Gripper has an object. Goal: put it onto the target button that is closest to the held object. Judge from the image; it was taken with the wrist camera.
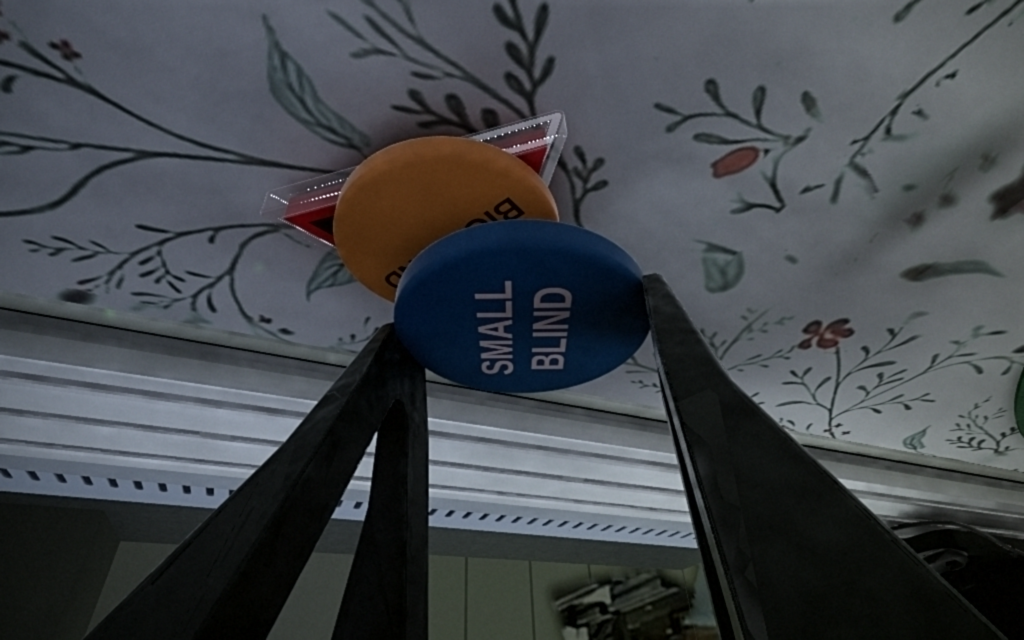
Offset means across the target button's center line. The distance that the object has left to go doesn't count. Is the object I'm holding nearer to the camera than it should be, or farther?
It's nearer than it should be.

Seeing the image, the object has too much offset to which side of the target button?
The right

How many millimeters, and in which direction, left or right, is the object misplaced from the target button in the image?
15.1 mm, right

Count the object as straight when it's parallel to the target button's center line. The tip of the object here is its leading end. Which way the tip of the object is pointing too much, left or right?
It points too much to the right.

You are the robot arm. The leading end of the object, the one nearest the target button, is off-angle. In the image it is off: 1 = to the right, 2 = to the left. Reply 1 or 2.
1
